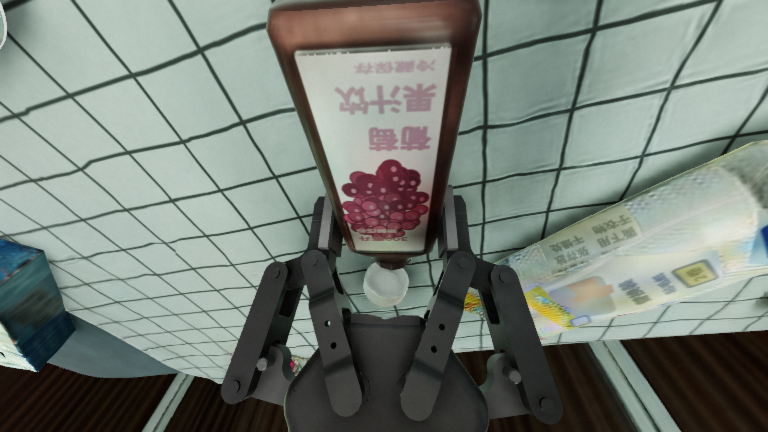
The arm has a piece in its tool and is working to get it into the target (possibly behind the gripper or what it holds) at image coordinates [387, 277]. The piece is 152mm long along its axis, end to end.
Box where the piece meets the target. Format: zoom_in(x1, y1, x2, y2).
zoom_in(300, 110, 550, 360)
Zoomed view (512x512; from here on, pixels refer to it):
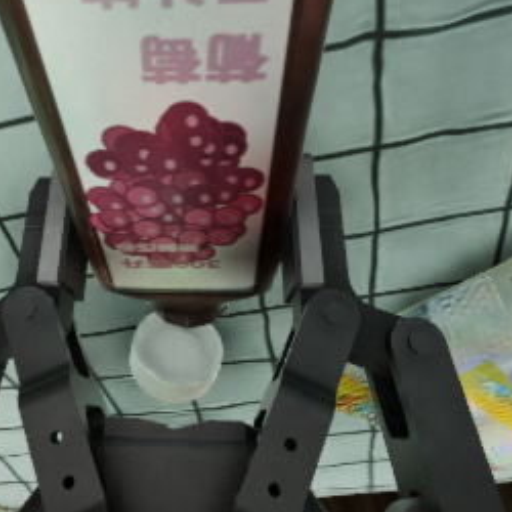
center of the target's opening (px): (178, 343)
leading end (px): (189, 289)
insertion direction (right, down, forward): [-0.16, 0.75, 0.64]
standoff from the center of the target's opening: 30 mm
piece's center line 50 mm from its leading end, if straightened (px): (218, 183)
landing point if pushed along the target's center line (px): (176, 337)

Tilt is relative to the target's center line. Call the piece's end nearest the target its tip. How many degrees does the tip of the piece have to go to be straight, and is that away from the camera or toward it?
16°, toward the camera

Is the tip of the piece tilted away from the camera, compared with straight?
Yes

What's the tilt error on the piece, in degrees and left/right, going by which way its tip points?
9° right

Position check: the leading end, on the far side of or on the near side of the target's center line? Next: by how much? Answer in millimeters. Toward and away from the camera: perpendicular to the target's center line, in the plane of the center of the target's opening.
far side, 3 mm

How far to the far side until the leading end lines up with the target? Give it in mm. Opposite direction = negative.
-3
